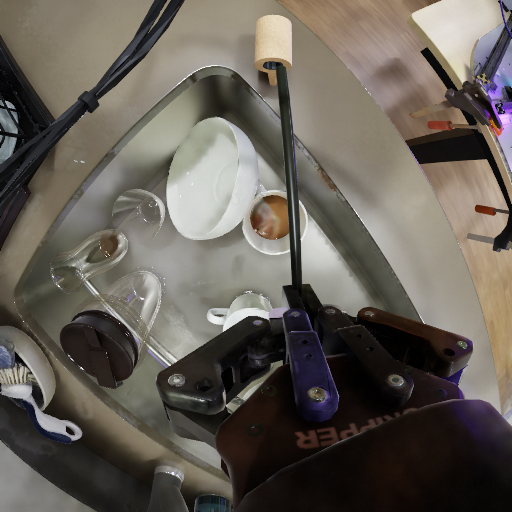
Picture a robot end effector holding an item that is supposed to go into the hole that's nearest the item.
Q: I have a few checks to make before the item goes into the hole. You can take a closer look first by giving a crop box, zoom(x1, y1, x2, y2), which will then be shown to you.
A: zoom(220, 0, 320, 100)
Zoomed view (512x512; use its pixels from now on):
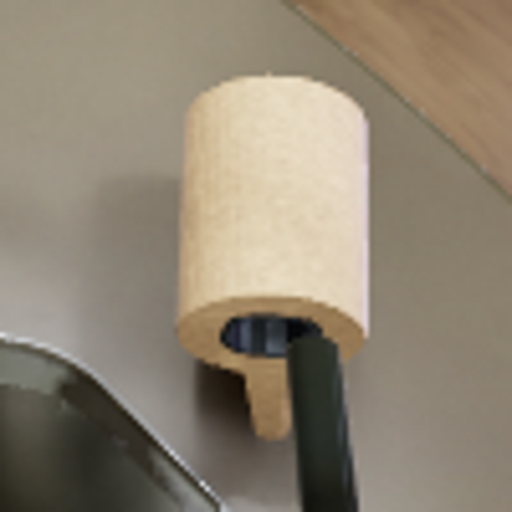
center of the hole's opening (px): [271, 336]
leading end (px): [311, 348]
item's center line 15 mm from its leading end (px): [320, 425]
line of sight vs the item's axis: 50.0 degrees
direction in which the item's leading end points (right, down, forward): [-0.04, -1.00, 0.00]
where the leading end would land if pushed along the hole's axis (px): [311, 309]
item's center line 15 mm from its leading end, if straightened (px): [310, 437]
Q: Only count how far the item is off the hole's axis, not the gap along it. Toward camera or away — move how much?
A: 10 mm away from the camera.
